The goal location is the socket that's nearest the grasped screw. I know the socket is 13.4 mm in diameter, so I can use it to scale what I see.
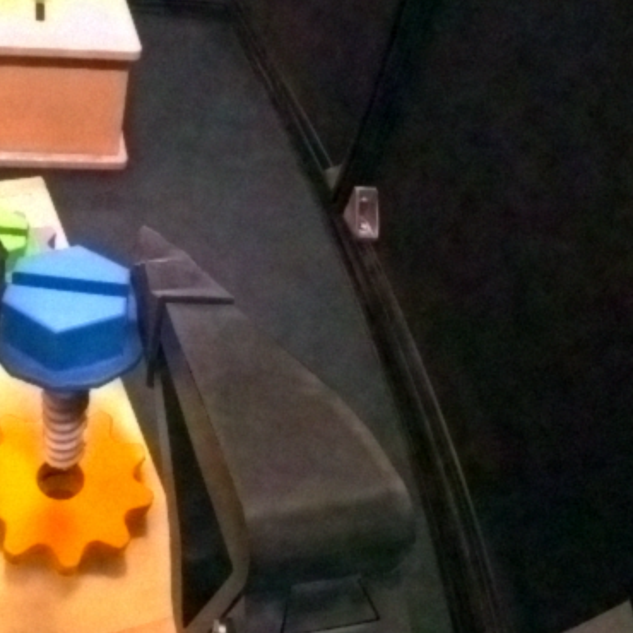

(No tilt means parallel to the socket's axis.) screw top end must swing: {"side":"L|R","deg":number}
{"side":"R","deg":5}
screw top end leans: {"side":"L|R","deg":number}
{"side":"L","deg":5}
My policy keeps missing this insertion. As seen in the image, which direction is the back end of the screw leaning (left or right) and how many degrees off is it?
Left, 5 degrees
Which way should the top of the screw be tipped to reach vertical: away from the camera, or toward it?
toward
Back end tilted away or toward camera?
away
